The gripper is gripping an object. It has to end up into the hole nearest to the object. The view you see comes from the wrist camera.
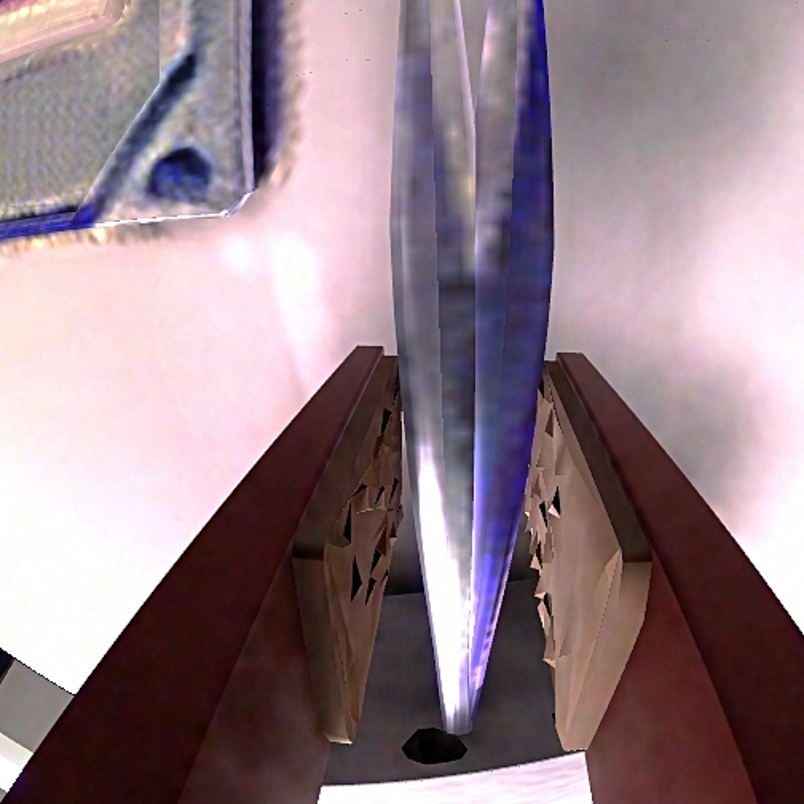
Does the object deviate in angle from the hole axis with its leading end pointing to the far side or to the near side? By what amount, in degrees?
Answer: 4° to the near side
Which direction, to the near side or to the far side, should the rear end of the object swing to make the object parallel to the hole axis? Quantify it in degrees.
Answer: 4° to the near side
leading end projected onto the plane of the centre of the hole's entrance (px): [458, 729]
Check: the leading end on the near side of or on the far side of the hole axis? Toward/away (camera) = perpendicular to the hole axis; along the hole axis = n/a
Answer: far side
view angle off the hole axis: 23°
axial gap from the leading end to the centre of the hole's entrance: 0.1 mm
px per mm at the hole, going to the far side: 4.2
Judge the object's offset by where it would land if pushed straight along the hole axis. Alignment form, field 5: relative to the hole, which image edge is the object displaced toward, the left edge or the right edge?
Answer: Right edge
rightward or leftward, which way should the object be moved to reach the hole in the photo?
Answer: leftward
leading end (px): [458, 729]
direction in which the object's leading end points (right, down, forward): [0.01, 0.91, 0.41]
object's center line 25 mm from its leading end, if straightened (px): [460, 670]
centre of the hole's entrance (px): [433, 745]
